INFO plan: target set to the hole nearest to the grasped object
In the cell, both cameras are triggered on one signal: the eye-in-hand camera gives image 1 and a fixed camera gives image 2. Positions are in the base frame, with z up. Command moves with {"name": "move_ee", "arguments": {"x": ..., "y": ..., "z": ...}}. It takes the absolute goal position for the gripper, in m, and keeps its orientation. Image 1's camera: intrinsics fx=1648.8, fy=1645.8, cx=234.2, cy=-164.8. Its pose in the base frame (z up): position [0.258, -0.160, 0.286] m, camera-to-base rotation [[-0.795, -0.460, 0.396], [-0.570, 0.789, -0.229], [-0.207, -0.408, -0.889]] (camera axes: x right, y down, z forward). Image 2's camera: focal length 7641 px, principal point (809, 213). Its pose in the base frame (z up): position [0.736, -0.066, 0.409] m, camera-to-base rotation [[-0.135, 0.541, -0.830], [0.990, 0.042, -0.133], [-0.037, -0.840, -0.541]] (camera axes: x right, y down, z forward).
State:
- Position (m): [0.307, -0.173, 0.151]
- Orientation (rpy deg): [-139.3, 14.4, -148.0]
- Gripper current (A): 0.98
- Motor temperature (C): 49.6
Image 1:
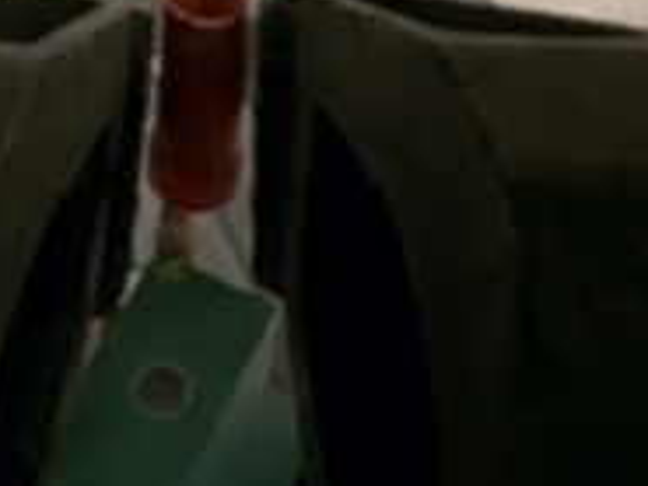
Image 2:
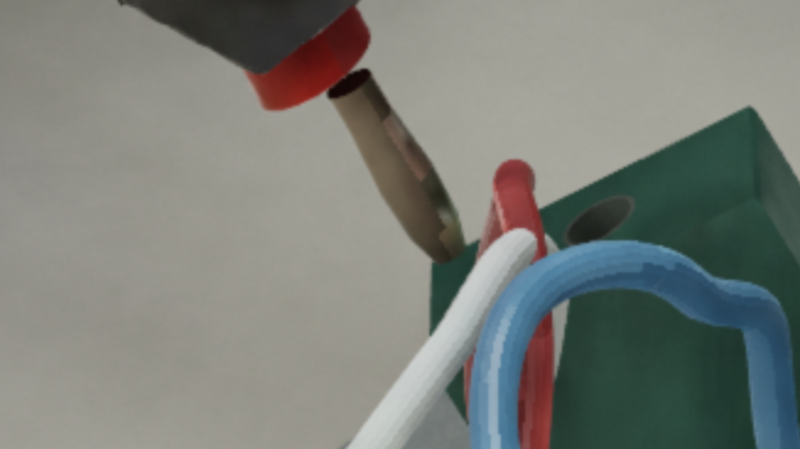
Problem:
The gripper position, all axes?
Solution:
[0.307, -0.173, 0.151]
